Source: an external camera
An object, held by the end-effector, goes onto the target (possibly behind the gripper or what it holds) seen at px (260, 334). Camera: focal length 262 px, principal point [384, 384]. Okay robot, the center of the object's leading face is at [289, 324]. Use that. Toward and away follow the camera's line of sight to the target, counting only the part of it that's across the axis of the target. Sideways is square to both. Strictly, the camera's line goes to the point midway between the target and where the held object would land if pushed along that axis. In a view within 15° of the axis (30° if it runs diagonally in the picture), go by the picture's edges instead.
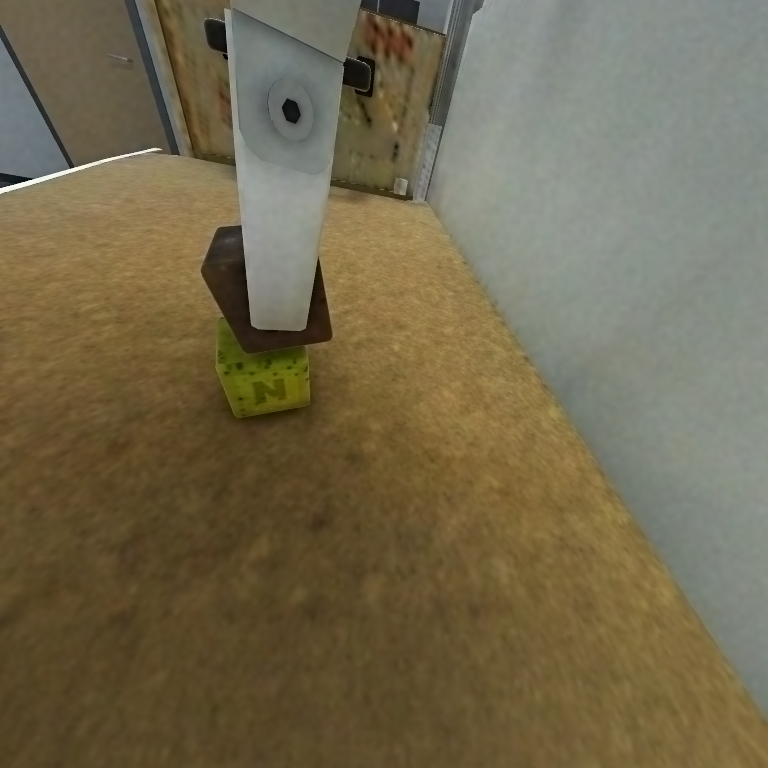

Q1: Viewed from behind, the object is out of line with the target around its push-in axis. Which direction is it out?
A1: Clockwise
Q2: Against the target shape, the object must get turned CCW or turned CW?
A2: CCW
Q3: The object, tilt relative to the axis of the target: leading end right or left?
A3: right
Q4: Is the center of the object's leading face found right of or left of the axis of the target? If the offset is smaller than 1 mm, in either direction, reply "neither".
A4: right
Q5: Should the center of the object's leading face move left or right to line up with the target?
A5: left
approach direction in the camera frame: [-0.17, 0.68, 0.71]
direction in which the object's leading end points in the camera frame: [0.00, 0.65, 0.76]
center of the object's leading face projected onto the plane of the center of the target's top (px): [290, 334]
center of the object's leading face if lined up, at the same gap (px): [258, 324]
